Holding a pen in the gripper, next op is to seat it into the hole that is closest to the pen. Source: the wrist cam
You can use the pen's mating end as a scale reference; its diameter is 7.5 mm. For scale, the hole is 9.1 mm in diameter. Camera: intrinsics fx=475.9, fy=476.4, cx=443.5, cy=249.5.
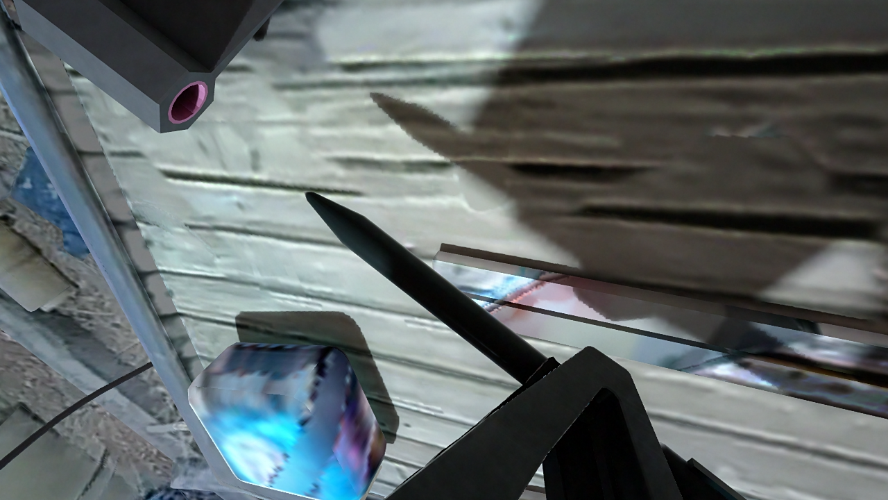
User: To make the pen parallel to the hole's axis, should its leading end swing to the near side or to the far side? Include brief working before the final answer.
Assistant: If it were straight, the pen would be seen about 78° from end-on
It's seen about 68° from end-on
Its back end leans 78 - 68 = 10° to the near side, so its leading end points to the far side
Final answer: Near side

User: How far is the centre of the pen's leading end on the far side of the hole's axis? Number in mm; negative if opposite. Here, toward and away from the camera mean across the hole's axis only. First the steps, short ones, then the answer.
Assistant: Leading end at [303, 191], hole at [188, 102]
Gap along the axis ≈ 29.6 mm
Pushed straight in, it lands at [189, 103]
Its miss has a component of 1.0 px to the far side
Scale that way ≈ 2.49 px/mm
Offset = 1.0 / 2.49 = 0.4 mm
Final answer: 0.4
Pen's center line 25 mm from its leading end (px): [394, 261]
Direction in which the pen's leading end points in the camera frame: [-0.79, -0.61, 0.08]
